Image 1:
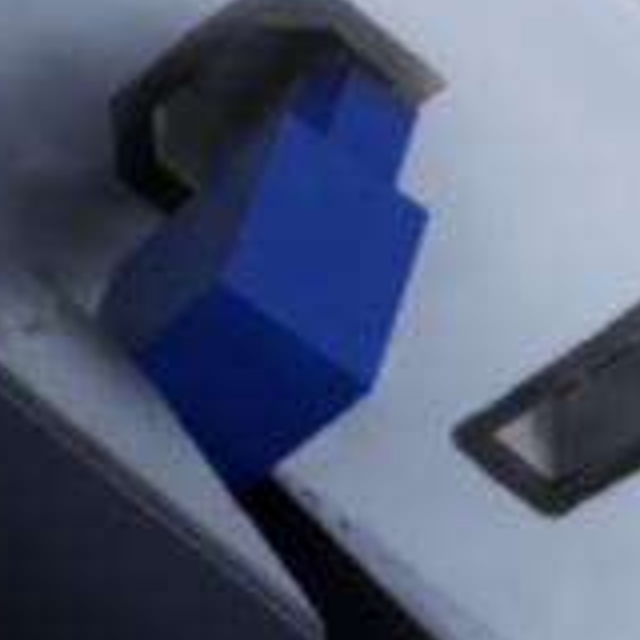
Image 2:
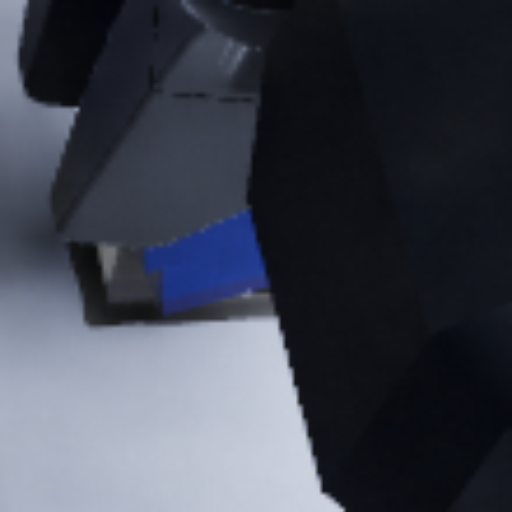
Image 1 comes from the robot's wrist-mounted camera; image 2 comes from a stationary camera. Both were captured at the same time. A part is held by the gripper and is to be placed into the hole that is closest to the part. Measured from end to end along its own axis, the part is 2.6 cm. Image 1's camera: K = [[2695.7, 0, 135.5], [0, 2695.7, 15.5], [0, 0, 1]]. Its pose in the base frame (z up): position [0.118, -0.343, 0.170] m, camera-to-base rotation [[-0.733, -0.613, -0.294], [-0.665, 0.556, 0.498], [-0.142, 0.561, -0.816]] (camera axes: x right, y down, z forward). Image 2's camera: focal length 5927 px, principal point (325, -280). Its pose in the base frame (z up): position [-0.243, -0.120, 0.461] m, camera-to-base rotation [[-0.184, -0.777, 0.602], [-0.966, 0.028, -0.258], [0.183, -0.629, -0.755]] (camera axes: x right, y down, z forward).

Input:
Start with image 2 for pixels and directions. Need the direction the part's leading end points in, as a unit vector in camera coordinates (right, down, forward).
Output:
[-0.01, 0.65, 0.76]
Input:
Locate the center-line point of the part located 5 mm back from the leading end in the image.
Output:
(234, 226)
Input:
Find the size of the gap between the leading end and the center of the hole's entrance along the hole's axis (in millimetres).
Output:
2.9 mm
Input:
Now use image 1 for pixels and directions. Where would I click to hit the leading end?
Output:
(305, 142)
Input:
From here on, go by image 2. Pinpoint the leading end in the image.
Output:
(234, 258)
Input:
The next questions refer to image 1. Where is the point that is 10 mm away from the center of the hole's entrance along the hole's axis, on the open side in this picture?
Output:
(240, 197)
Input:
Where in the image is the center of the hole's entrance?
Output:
(255, 111)
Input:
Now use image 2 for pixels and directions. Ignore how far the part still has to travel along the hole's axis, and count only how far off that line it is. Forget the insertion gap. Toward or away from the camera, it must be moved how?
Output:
Away from the camera
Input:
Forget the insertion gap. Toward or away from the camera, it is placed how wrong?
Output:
Too much toward the camera
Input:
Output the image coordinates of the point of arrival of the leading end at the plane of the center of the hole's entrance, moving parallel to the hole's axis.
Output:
(229, 276)
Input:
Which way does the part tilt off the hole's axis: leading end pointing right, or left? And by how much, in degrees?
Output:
right, 9.7 deg
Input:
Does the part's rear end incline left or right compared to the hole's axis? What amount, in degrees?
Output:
left, 9.7 deg
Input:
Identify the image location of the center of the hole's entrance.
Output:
(197, 251)
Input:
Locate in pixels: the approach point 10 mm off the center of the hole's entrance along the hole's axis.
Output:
(216, 189)
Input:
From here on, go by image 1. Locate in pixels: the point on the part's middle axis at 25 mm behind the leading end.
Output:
(211, 396)
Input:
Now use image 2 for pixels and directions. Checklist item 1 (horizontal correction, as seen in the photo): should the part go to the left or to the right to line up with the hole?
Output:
Left
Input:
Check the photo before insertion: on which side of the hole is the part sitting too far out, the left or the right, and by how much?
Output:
The right, 3.4 mm
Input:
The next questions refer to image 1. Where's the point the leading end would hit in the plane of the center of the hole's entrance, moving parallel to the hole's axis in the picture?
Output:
(308, 117)
